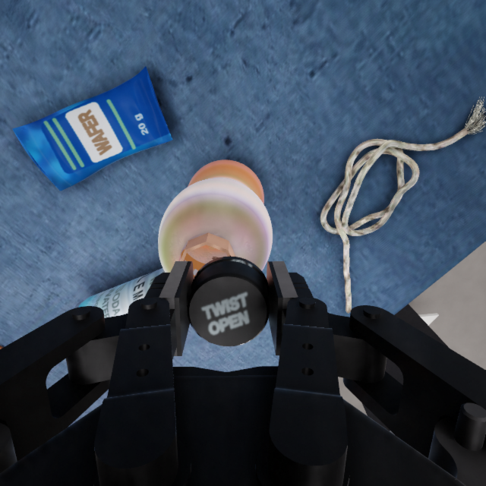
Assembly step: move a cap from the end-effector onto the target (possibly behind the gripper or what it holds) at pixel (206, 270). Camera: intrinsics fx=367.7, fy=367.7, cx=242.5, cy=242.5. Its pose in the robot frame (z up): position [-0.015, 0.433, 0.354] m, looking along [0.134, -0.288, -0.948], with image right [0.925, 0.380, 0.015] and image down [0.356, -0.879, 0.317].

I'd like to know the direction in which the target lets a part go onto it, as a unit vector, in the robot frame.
[0.00, 0.00, -1.00]
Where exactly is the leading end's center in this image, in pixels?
[230, 293]
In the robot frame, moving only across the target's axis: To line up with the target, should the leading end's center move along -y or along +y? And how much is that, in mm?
0.7 mm -y
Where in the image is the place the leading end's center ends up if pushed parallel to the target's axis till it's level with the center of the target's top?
[230, 277]
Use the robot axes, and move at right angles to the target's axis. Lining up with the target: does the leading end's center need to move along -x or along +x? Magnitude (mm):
11.5 mm -x
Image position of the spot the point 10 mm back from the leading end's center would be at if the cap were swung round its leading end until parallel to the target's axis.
[229, 304]
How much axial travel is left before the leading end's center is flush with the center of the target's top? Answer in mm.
16.2 mm
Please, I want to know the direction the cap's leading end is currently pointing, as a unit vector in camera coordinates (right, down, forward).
[-0.02, -0.30, 0.95]
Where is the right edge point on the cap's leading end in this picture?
[268, 297]
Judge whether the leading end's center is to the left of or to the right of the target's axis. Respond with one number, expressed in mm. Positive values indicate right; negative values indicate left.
11.3
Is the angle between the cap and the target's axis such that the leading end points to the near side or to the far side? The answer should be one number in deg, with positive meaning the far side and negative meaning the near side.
1
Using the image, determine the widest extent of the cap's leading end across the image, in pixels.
79
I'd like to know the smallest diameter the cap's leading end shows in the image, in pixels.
71
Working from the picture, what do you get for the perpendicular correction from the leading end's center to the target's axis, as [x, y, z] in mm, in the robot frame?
[-11.5, -0.7, 0.0]
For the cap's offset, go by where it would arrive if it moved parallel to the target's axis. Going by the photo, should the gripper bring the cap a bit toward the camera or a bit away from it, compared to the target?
A bit toward the camera, 2.3 mm.
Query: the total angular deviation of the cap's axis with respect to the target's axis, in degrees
1
